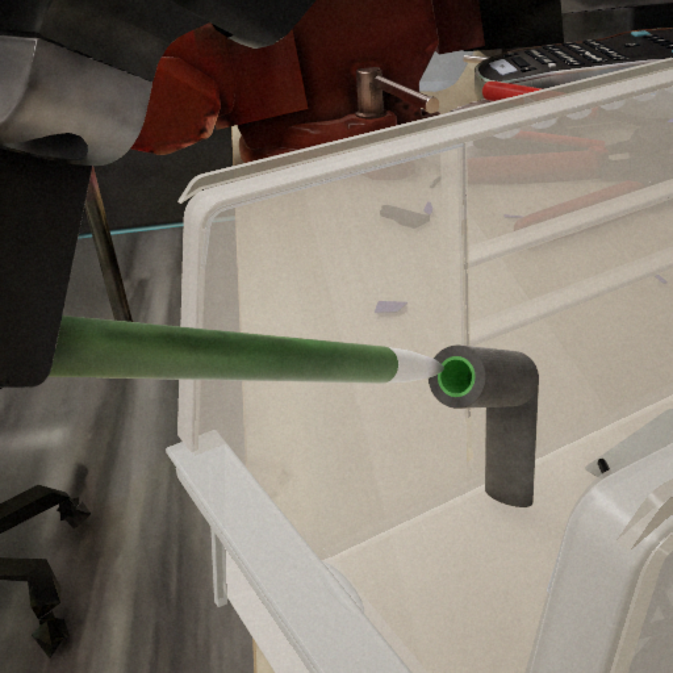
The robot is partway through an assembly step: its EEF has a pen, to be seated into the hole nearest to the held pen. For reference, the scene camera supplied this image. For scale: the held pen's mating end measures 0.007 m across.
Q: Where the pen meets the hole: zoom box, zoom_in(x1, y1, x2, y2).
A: zoom_in(380, 270, 520, 410)
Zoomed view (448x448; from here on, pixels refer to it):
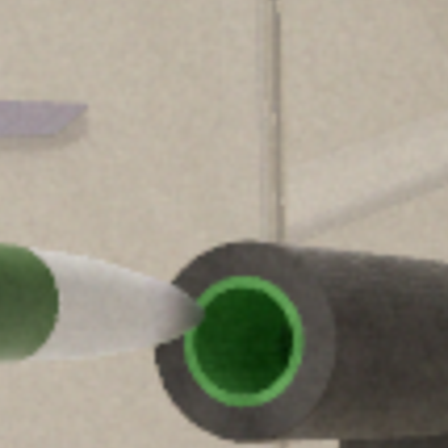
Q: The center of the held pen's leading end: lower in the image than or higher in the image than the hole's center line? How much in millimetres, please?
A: Higher, 2 mm
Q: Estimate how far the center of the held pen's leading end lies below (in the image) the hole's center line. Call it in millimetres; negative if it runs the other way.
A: -2
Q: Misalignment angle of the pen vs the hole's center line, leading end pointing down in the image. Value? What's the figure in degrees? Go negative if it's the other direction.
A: 0
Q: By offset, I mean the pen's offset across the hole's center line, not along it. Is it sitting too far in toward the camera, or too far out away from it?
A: Too far out away from it
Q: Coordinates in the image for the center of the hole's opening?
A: (242,341)
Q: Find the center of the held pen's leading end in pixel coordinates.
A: (198,314)
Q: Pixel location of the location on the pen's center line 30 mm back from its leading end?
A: (20,304)
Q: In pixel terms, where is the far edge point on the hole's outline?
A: (193,338)
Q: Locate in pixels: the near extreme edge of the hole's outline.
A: (293,343)
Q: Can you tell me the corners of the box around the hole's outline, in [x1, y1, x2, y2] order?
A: [194, 287, 292, 395]
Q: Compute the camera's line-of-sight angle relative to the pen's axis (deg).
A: 25 degrees
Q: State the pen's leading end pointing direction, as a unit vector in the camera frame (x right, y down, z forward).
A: [0.54, 0.06, 0.84]
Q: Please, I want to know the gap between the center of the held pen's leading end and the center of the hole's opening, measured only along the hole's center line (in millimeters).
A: 3 mm
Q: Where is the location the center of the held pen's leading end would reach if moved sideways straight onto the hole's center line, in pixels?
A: (229,340)
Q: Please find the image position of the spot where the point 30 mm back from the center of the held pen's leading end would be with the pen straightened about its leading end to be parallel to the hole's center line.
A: (17,305)
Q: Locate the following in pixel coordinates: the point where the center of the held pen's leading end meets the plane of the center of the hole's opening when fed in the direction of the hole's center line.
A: (212,315)
